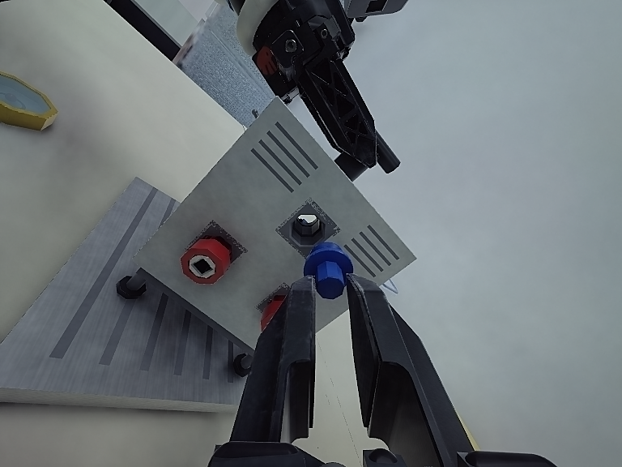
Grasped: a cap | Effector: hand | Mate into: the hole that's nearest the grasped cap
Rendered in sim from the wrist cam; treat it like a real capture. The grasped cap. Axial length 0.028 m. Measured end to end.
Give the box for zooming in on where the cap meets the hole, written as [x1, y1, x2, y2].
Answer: [250, 210, 370, 330]
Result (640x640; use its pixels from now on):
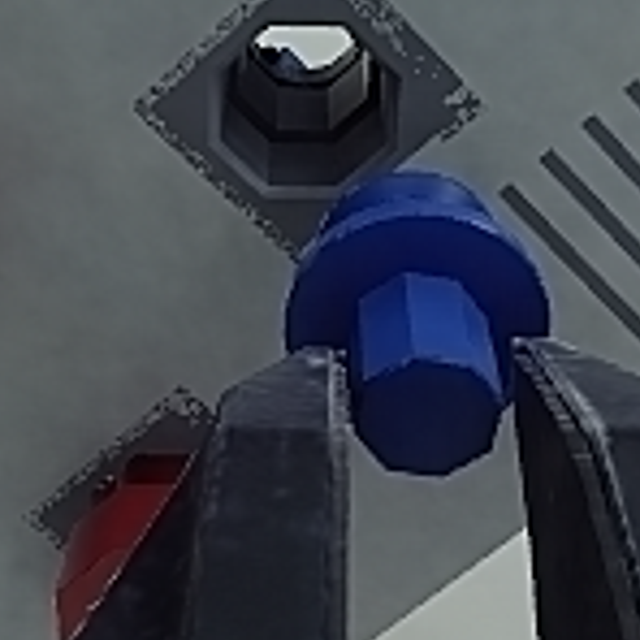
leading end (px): [406, 245]
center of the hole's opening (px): [303, 109]
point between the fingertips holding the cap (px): [414, 372]
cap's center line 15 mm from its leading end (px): [417, 328]
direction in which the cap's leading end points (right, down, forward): [0.00, -0.38, 0.92]
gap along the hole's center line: 19.2 mm
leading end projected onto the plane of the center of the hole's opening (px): [393, 168]
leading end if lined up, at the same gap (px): [303, 179]
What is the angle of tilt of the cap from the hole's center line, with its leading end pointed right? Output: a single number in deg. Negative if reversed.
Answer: 1.1
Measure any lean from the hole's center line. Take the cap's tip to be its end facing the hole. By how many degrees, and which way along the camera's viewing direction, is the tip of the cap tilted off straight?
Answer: 1.6° toward the camera
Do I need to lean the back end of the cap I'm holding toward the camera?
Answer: Yes.
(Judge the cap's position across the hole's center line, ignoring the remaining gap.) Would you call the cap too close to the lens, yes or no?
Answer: No
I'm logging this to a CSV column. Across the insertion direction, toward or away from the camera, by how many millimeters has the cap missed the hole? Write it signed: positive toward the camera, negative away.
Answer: -7.9
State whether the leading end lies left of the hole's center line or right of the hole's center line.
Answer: right
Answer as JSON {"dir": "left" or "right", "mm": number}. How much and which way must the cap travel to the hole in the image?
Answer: {"dir": "left", "mm": 9.4}
